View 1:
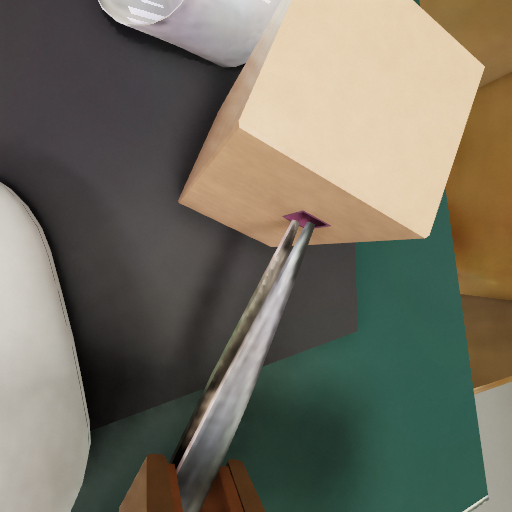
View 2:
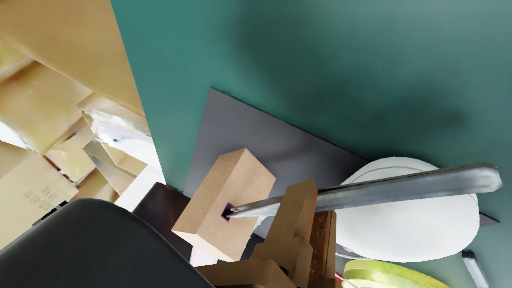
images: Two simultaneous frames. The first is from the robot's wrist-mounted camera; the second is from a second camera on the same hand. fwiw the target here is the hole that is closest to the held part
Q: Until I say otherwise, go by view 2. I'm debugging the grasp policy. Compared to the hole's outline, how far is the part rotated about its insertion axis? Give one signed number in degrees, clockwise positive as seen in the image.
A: 11°
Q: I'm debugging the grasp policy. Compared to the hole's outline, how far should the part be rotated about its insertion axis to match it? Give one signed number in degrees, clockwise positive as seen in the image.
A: -11°
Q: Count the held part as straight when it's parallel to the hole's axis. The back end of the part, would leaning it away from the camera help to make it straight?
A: No
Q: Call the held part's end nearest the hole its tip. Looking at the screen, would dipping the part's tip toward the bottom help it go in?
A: No
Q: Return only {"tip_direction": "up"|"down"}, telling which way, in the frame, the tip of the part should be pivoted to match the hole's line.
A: {"tip_direction": "up"}
